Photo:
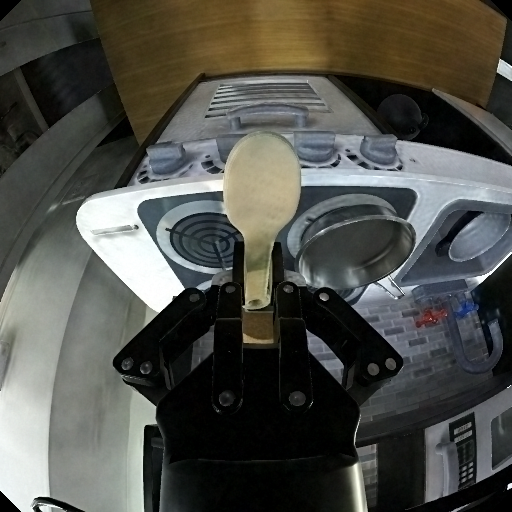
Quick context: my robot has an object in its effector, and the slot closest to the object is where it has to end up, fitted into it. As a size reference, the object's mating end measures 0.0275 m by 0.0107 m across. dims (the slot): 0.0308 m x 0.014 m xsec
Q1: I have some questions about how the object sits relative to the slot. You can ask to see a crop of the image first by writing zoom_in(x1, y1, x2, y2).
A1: zoom_in(180, 210, 300, 330)
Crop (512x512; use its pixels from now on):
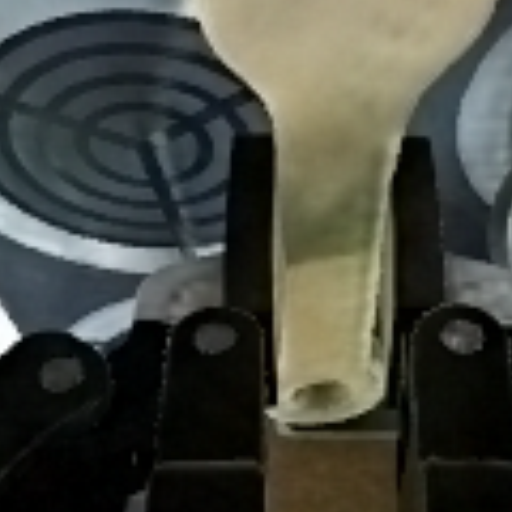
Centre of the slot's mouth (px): [357, 403]
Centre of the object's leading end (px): [318, 405]
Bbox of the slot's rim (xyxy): [287, 374, 428, 432]
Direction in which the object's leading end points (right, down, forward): [-0.04, 0.62, 0.78]
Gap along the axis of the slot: 0.8 mm
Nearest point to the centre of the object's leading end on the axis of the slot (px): [357, 401]
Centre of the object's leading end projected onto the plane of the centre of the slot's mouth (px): [317, 407]

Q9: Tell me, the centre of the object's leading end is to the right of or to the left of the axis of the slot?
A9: Left

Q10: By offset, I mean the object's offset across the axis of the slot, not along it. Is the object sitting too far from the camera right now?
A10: No

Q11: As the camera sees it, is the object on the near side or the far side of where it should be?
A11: the near side

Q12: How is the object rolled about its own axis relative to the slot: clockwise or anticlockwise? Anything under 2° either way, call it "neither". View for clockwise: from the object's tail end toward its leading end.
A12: Anticlockwise

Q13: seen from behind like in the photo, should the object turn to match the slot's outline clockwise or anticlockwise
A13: clockwise

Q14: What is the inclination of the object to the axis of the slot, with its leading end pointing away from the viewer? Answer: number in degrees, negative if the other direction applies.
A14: -3.7
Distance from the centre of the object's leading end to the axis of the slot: 8.8 mm
